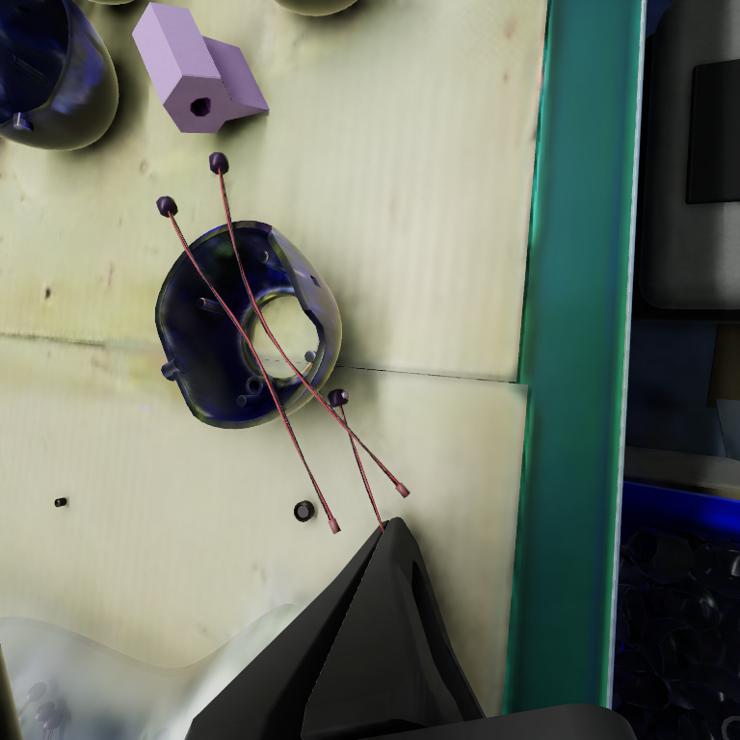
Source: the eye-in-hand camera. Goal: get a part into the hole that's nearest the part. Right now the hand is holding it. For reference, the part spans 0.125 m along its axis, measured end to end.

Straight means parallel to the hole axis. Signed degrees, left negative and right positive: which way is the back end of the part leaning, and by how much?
-6°
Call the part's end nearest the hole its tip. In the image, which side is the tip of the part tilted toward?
Right
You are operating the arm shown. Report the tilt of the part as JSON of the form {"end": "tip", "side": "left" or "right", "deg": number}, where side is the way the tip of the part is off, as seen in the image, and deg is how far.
{"end": "tip", "side": "right", "deg": 6}
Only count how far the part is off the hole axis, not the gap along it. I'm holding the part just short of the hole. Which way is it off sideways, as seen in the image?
Right.
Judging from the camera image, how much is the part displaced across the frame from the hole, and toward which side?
2.5 mm toward the right
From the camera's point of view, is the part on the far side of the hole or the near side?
The far side
